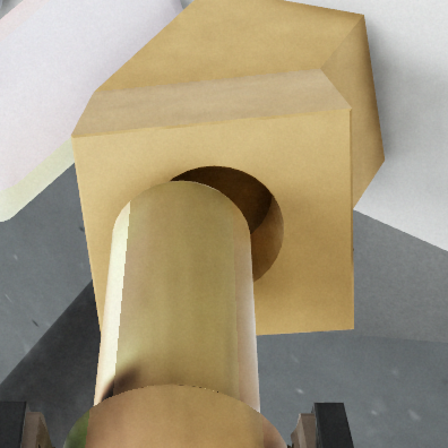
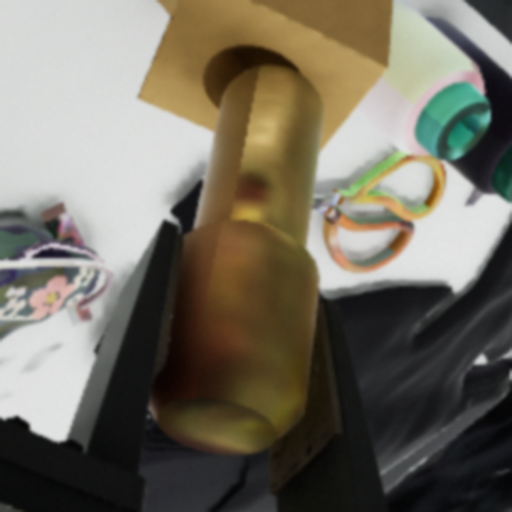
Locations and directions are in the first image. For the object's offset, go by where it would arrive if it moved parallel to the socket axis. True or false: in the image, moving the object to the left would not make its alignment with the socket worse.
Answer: False
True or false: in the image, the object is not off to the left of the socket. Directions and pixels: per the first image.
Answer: False
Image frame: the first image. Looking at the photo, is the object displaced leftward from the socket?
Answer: Yes
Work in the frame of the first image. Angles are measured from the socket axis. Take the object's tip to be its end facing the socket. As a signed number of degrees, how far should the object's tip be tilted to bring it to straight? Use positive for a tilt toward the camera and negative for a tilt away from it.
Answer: -10°
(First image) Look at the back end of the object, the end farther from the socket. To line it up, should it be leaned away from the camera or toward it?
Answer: Toward it
